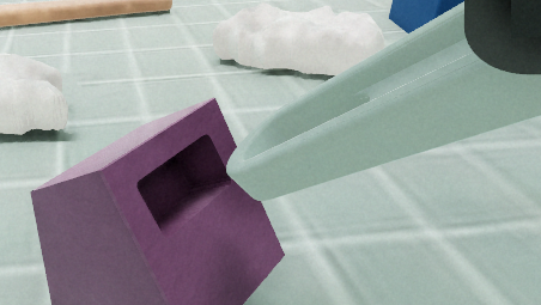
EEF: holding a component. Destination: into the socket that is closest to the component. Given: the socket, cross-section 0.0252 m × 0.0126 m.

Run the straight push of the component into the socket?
No. Tilt the component's back end 7 degrees down in the image and 11 degrees away from the camera, pivoting on its leading end. Roll it 14 degrees clockwise, as seen from its back end. Shift the component 8.0 mm towards the camera. Then push it straight in.
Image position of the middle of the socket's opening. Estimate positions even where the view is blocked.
(188, 183)
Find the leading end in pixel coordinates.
(246, 163)
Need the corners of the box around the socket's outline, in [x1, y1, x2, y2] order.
[135, 131, 232, 241]
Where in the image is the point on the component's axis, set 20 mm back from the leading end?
(325, 128)
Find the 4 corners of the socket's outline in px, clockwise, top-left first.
(135, 183), (208, 131), (232, 183), (164, 241)
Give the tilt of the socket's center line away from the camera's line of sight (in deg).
47
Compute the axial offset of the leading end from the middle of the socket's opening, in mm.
9.0
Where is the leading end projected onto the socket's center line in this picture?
(222, 175)
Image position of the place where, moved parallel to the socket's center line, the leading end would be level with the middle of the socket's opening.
(212, 172)
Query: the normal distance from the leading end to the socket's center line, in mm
8.1
